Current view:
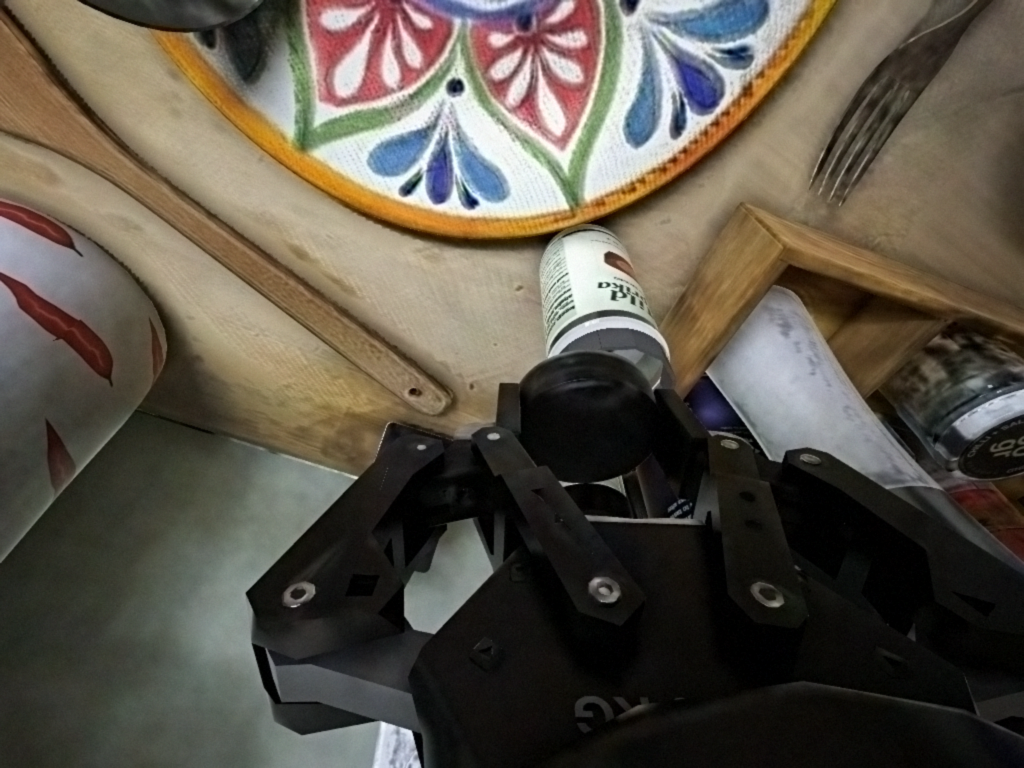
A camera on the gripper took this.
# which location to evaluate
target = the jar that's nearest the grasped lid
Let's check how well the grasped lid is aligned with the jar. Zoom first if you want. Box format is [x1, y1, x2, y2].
[400, 260, 710, 570]
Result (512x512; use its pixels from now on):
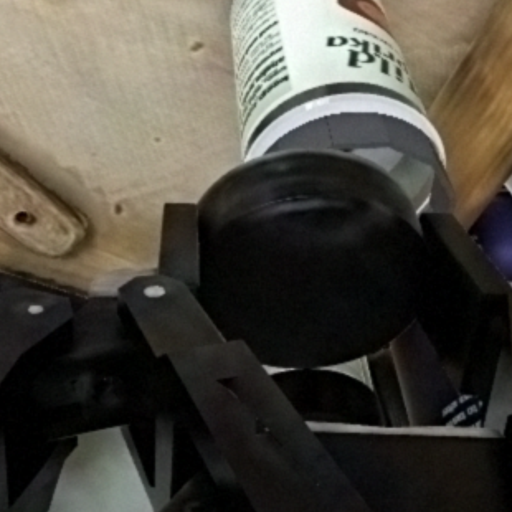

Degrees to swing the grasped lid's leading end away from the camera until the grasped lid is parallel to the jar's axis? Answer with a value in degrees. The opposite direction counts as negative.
-2.4

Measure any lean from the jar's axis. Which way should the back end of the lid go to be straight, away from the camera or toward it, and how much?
Away from the camera, 2.4 degrees.

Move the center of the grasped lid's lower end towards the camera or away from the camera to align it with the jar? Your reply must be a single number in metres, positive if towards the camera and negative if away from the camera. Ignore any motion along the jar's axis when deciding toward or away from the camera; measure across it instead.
0.0002

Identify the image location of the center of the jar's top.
[352, 222]

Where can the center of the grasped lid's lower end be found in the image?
[300, 241]

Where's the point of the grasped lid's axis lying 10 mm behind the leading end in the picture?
[305, 272]

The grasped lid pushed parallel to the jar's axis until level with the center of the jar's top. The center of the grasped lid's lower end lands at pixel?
[299, 233]

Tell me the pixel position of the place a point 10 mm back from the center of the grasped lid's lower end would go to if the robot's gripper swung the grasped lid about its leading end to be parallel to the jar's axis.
[306, 273]
